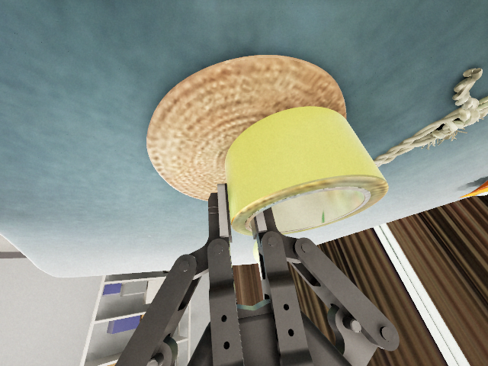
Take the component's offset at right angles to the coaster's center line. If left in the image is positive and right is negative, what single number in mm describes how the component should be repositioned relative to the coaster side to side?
+27.3 mm

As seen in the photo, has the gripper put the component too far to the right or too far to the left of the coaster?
It has put it too far to the right.
